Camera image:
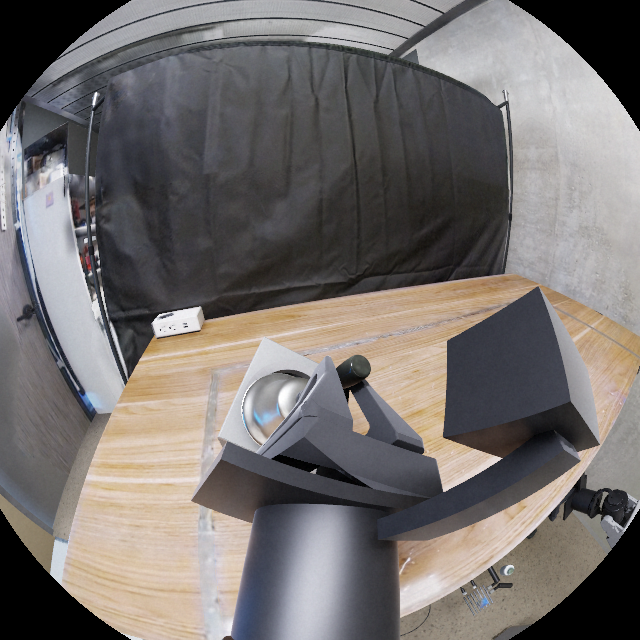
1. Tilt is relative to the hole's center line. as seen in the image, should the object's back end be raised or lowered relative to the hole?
it should be lowered.

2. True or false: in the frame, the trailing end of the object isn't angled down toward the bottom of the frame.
True

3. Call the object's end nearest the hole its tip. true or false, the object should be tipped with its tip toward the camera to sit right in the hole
false

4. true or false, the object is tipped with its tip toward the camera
true

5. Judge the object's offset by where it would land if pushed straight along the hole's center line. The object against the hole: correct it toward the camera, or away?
away
